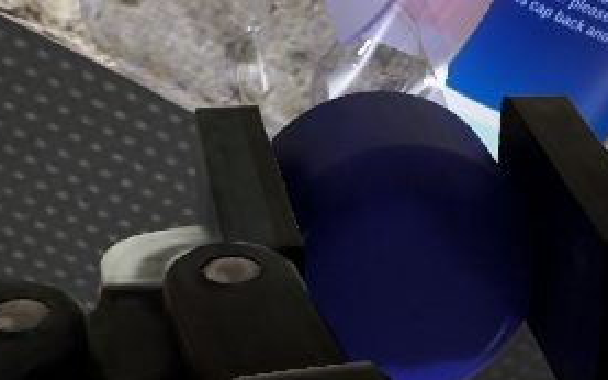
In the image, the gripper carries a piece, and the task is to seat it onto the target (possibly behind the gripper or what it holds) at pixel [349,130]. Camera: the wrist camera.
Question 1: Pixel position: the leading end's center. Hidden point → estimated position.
(370, 211)
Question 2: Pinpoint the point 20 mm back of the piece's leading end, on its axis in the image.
(406, 290)
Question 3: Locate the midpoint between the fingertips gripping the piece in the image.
(375, 174)
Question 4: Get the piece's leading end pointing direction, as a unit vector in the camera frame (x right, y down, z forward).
[-0.02, -0.32, 0.95]
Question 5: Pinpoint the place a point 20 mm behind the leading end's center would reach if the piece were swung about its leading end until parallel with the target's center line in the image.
(404, 324)
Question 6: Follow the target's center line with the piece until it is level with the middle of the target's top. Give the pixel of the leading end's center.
(351, 147)
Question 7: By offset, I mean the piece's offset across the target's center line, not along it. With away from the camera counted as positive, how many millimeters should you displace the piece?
-3 mm
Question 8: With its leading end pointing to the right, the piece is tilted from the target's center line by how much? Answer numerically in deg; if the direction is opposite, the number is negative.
-4
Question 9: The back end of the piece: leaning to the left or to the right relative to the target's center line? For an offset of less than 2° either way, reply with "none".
right
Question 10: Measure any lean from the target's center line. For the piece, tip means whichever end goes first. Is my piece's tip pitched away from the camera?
Yes.
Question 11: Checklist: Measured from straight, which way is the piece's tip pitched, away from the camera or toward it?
The tip is pitched 12° away from the camera.
